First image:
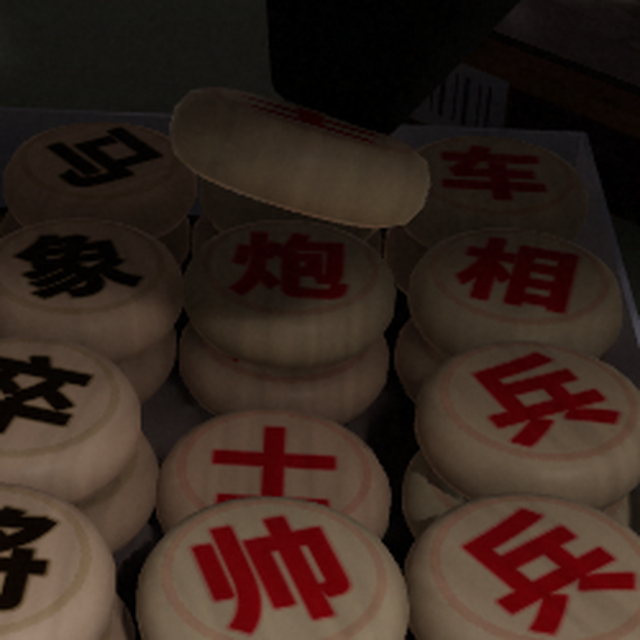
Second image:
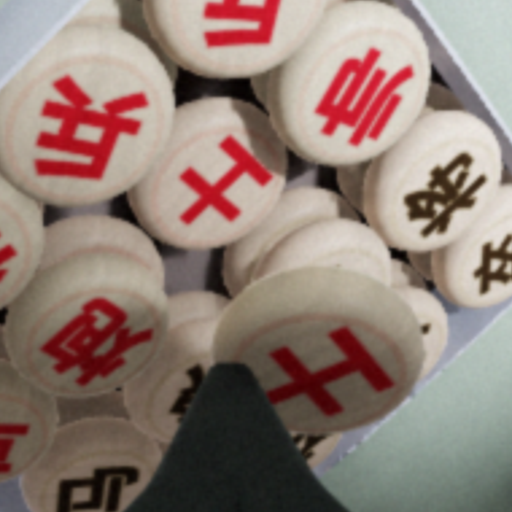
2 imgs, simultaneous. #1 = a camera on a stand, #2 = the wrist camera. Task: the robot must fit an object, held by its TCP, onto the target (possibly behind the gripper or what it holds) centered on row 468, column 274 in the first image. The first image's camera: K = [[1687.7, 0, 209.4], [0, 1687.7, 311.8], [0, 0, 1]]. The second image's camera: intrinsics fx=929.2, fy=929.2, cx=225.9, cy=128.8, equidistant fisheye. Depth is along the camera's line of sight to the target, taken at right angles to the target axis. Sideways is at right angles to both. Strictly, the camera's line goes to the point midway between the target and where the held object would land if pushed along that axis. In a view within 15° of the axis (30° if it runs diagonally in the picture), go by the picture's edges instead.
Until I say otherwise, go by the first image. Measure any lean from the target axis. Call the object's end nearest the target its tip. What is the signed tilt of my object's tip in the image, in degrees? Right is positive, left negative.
-14°

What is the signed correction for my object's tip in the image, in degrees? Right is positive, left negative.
14°

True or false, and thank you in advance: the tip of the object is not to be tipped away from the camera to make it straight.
False

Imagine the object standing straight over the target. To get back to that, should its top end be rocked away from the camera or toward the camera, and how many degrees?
Toward the camera, 22 degrees.
